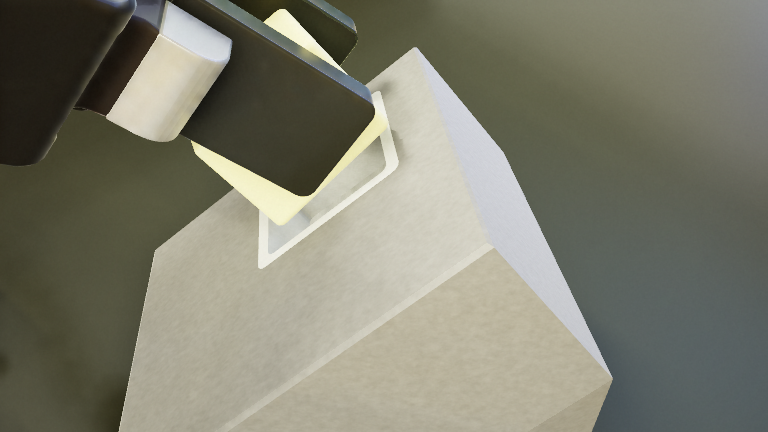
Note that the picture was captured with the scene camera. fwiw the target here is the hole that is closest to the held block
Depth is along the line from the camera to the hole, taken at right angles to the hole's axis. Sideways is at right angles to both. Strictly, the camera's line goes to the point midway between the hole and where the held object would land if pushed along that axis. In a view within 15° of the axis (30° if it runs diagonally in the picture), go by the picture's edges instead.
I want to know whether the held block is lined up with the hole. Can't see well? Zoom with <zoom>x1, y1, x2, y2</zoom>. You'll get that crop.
<zoom>180, 20, 470, 310</zoom>
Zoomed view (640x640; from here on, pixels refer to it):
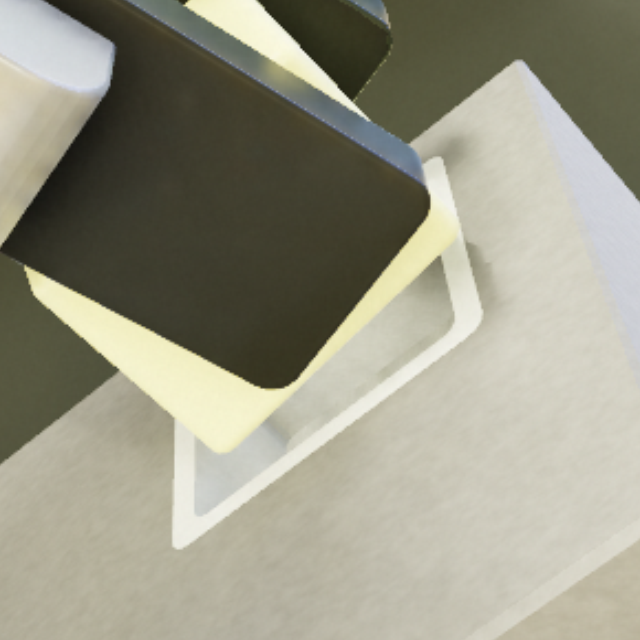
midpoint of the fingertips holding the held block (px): (341, 191)
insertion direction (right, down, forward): [0.61, 0.63, 0.47]
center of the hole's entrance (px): (314, 341)
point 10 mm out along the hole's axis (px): (238, 265)
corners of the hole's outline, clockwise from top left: (195, 354), (422, 177), (457, 326), (194, 523)
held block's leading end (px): (306, 286)
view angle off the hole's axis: 67 degrees
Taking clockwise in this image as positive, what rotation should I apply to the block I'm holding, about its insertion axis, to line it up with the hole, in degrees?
+12°
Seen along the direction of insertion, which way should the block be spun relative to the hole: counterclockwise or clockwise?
It should be spun clockwise.
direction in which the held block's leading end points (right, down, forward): [0.62, 0.59, 0.52]
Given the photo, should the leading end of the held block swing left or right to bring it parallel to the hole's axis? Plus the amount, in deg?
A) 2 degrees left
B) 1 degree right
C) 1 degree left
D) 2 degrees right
A
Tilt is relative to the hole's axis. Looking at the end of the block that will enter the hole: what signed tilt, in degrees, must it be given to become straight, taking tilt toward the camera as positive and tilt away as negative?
3°
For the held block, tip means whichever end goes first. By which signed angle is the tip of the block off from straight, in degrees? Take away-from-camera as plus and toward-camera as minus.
+3°
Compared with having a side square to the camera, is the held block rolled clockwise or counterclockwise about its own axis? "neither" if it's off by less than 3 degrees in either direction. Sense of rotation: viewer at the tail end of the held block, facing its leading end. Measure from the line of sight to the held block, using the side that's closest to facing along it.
clockwise
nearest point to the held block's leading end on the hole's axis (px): (280, 308)
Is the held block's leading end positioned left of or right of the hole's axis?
right
